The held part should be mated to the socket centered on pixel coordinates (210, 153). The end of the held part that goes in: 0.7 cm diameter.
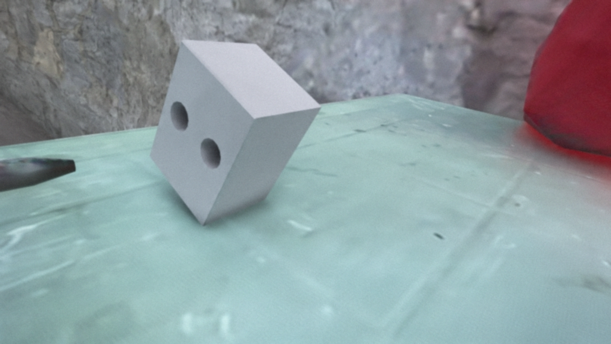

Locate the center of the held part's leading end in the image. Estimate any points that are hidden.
(73, 165)
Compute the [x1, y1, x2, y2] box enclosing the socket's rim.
[200, 138, 220, 169]
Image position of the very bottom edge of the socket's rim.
(214, 169)
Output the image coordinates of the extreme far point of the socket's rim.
(201, 155)
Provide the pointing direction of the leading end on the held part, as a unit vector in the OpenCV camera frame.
[0.69, -0.17, 0.71]
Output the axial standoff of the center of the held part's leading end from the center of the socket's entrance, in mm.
32.2
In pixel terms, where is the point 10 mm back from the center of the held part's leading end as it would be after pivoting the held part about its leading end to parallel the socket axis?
(20, 176)
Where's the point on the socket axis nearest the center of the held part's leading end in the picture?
(91, 182)
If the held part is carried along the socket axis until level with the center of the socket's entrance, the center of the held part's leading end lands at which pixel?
(192, 141)
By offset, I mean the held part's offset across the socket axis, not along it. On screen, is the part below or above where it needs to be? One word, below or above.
above
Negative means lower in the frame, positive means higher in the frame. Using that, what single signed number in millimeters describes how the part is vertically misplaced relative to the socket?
+4.6 mm
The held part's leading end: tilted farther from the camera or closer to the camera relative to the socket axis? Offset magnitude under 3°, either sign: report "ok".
Closer
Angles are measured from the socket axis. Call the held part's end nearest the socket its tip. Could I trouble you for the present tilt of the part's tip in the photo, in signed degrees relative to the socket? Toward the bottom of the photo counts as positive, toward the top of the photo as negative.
+5°
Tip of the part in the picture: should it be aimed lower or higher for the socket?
higher
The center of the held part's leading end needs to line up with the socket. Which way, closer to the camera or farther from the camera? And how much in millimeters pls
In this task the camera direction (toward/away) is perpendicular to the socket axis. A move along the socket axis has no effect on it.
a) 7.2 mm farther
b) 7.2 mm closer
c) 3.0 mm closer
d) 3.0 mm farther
b
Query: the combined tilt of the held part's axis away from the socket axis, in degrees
7
